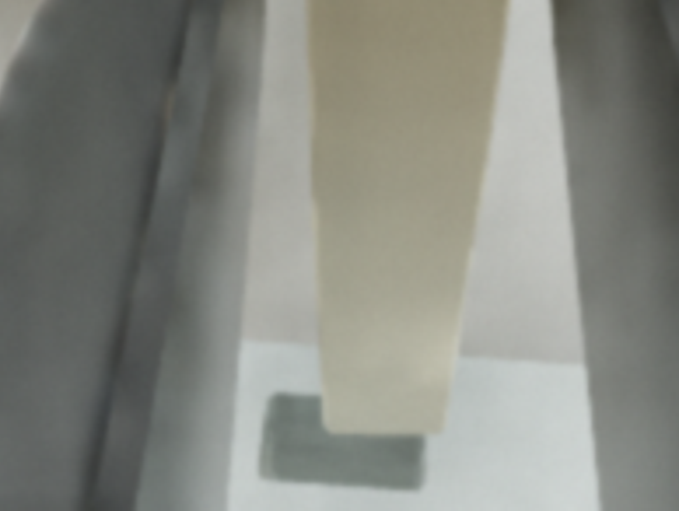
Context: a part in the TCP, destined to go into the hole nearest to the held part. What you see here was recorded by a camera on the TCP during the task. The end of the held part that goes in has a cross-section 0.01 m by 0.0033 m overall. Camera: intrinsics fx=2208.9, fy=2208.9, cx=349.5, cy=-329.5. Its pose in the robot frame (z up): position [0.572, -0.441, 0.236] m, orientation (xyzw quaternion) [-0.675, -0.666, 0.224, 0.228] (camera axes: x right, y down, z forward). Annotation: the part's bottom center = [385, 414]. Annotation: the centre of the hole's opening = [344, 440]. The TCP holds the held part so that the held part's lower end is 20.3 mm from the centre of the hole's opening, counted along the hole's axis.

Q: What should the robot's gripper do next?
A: Roll the part 4 degrees clockwise, as seen from its tail end. Move the part 3.4 mm left and 4.5 mm away from the camera. Then slide it straight in.

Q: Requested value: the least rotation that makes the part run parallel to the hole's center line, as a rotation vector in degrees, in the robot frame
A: [0, -2, 0]

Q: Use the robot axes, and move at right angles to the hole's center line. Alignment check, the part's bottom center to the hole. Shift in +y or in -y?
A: -y

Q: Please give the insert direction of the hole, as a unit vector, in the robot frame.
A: [0.00, 0.00, -1.00]

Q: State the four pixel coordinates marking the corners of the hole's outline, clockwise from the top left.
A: [265, 390], [429, 402], [424, 492], [256, 479]

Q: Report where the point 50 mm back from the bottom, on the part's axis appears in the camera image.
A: [395, 162]

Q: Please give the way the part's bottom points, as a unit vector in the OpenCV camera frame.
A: [0.00, 0.58, 0.82]

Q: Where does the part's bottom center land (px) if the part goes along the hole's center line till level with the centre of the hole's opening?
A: [381, 494]

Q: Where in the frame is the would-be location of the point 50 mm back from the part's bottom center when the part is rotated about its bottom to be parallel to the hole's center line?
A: [396, 137]
